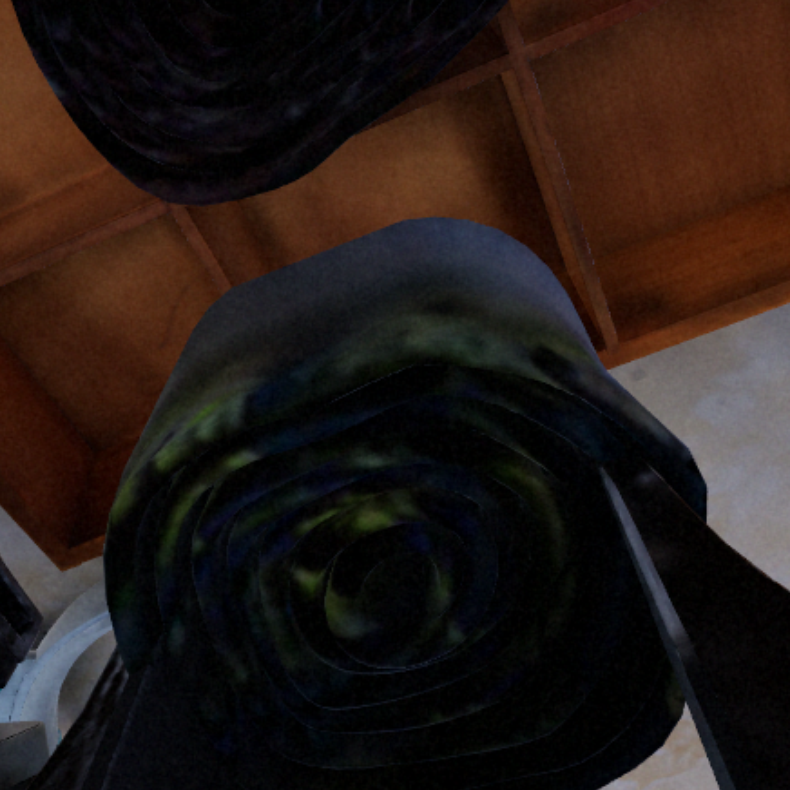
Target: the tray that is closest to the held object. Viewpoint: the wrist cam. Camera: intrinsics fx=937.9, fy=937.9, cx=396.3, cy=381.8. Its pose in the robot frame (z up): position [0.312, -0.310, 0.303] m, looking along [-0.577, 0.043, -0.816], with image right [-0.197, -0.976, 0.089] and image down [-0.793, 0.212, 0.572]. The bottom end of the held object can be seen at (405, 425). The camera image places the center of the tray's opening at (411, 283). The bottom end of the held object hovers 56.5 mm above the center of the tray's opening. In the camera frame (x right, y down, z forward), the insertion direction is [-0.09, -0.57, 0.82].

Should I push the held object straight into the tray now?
No. Tilt the held object's tail end 3.3° right and 10.4° away from the camera, pivoting on its leading end. Shift the held object 7.0 mm right. Then push it straight in.
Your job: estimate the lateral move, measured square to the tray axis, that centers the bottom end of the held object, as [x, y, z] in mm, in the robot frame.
[-0.6, -6.9, 0.0]
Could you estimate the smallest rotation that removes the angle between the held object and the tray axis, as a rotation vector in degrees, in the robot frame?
[3, -11, 0]
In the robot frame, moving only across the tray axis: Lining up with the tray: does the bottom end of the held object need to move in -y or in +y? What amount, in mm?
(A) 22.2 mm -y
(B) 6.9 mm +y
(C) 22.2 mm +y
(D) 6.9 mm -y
D
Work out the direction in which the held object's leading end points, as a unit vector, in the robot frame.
[-0.18, -0.05, -0.98]
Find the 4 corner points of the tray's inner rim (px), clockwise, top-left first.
(184, 206), (514, 64), (607, 349), (330, 453)
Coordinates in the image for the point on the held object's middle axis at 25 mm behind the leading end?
(406, 491)
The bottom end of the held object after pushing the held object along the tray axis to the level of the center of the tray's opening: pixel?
(383, 287)
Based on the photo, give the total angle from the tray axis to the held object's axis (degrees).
11.0
